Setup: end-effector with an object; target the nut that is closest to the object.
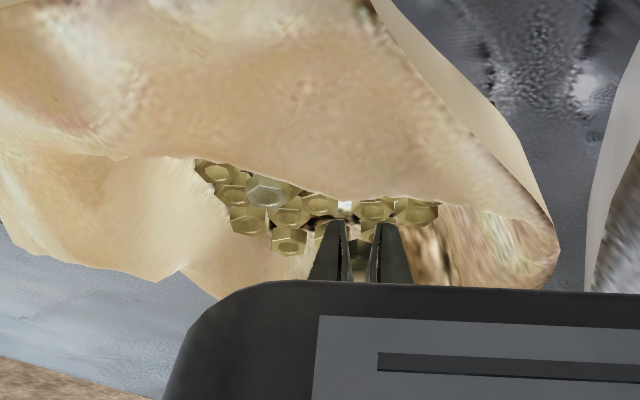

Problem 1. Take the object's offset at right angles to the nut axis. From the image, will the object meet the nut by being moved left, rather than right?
Yes
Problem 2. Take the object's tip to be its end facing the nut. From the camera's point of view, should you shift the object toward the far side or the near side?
The near side
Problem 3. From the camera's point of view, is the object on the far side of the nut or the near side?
The far side
